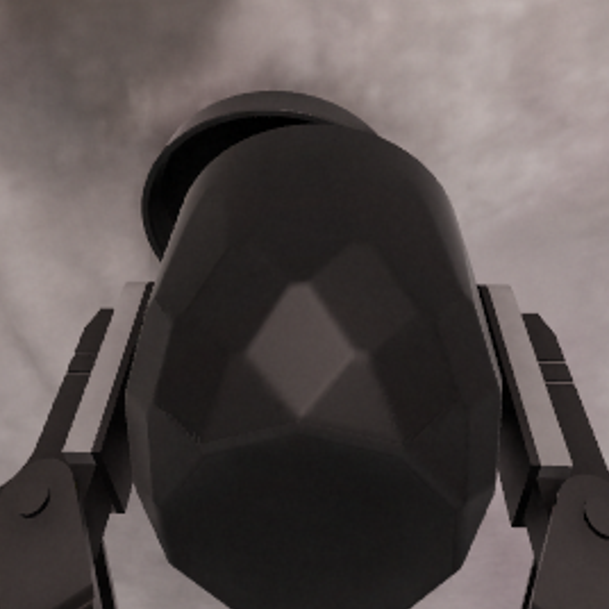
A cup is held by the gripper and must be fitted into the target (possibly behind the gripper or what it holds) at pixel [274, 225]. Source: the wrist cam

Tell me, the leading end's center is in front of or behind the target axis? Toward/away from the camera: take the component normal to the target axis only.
in front

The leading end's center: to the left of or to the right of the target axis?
right

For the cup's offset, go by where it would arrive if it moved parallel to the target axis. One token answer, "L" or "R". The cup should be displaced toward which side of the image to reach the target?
L

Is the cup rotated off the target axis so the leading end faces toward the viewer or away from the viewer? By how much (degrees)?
away, 6°

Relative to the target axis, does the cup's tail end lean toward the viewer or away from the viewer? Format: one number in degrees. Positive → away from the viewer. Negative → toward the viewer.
-6

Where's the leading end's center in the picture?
(316,250)

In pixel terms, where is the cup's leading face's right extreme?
(458,262)

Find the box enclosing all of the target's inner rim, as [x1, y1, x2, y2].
[148, 117, 403, 315]

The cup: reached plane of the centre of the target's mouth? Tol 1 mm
no

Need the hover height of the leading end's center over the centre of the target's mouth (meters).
0.0186 m

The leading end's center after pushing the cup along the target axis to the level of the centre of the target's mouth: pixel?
(317,203)

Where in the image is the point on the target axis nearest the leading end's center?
(268,273)

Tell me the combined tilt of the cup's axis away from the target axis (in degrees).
6°
